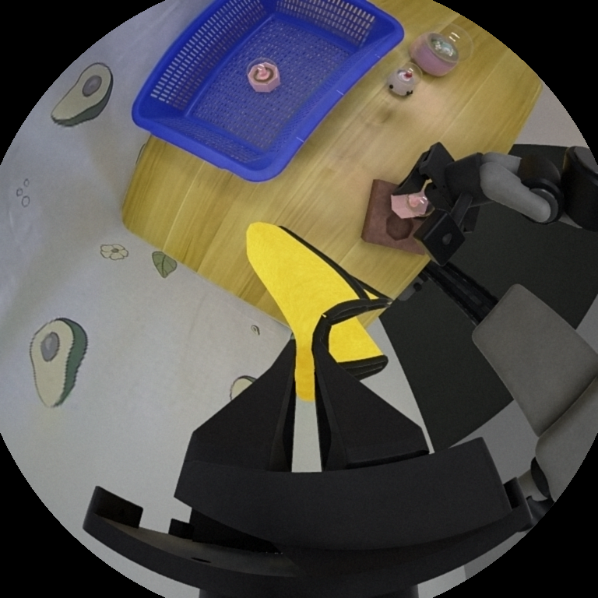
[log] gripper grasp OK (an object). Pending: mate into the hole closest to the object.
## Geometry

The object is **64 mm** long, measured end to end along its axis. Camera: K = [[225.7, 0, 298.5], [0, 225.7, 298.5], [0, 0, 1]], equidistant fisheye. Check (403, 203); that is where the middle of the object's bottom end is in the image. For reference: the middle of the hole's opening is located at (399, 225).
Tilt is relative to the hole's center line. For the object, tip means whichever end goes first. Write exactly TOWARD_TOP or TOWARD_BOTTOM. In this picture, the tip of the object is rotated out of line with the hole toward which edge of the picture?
TOWARD_BOTTOM
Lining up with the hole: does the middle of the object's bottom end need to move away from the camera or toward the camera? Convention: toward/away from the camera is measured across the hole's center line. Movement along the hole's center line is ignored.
away
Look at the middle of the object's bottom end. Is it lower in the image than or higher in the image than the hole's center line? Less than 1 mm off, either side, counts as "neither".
higher
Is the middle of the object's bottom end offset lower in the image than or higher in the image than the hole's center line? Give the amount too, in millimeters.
higher, 36.9 mm
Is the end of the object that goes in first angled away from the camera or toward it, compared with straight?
toward
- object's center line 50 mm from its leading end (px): (423, 201)
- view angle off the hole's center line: 26.0 degrees
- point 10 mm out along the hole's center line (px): (402, 227)
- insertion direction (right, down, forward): [0.01, -0.49, 0.87]
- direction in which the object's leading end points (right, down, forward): [-0.14, -0.31, 0.94]
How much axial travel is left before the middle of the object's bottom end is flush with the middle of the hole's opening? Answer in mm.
Can't tell exactly from this far: roughly 0 to 38 mm. A closer look would settle it.
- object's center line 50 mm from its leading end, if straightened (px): (418, 207)
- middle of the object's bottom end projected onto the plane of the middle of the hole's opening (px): (399, 201)
